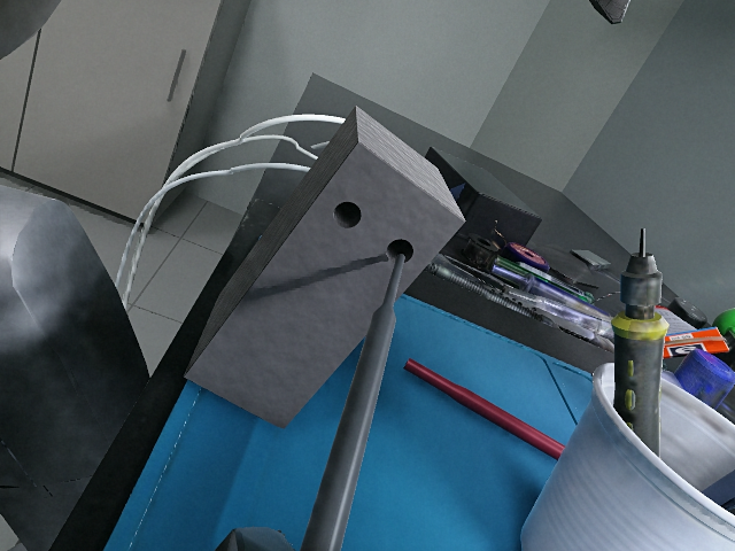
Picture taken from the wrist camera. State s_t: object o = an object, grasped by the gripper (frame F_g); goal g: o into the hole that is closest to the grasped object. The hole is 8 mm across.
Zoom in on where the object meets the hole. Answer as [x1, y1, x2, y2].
[350, 230, 470, 350]
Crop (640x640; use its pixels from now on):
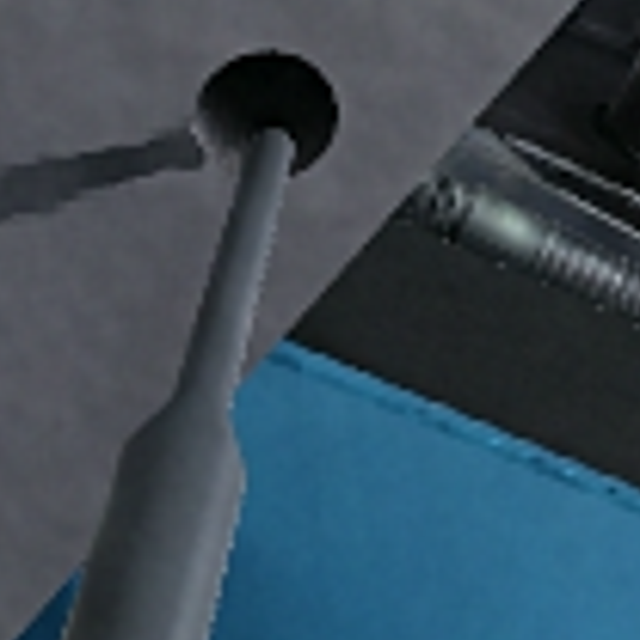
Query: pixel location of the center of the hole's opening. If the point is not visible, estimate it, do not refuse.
(265, 117)
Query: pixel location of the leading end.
(271, 147)
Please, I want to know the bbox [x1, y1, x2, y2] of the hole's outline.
[193, 51, 337, 181]
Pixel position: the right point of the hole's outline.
(337, 102)
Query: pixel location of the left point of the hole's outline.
(194, 131)
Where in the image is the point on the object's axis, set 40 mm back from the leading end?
(156, 561)
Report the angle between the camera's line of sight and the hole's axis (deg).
24°
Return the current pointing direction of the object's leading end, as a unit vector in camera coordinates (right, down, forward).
[0.17, -0.47, 0.86]
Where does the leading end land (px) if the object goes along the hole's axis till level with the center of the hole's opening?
(265, 118)
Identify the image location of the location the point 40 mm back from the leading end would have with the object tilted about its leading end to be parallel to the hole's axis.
(352, 535)
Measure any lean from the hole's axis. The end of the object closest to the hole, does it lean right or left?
It leans right.
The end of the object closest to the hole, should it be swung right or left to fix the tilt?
It should be swung left.
